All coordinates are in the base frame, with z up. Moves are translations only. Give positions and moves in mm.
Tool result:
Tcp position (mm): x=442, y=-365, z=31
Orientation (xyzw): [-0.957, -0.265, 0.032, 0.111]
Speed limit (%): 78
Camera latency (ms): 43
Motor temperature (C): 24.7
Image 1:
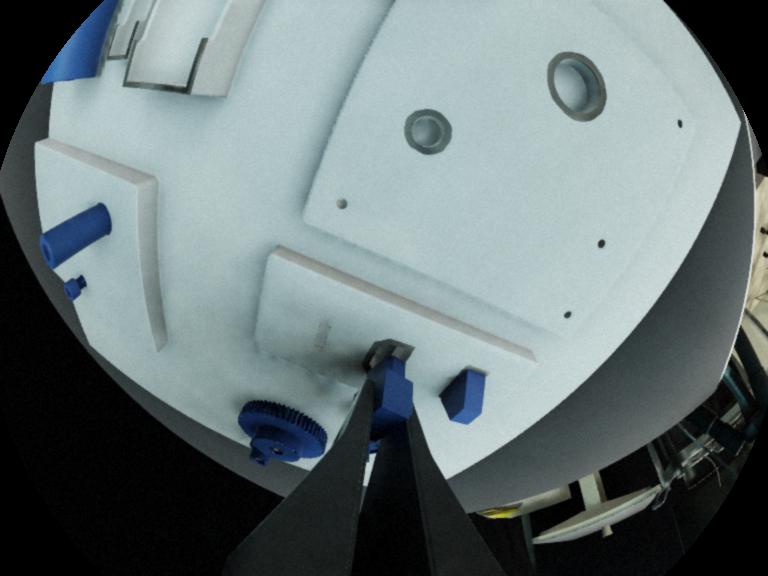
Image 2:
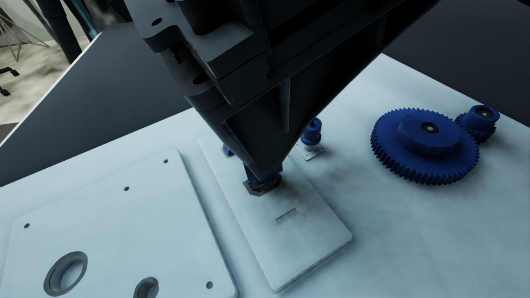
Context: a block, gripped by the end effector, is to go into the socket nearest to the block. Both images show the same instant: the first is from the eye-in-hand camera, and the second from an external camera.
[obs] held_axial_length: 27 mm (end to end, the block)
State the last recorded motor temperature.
24.7 C
